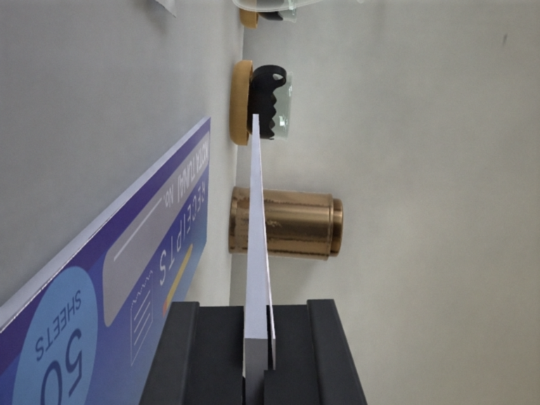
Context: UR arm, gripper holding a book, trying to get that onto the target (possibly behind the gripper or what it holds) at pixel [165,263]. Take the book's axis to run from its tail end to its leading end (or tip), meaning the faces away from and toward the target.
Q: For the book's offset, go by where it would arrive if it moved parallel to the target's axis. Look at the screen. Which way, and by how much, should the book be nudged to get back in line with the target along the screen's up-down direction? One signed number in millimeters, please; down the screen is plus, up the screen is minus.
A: +5.6 mm

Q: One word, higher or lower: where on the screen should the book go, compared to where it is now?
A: lower

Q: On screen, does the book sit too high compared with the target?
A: Yes

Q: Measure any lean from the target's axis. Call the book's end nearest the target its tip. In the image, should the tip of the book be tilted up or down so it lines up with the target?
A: up

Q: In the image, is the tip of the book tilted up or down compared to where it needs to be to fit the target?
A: down
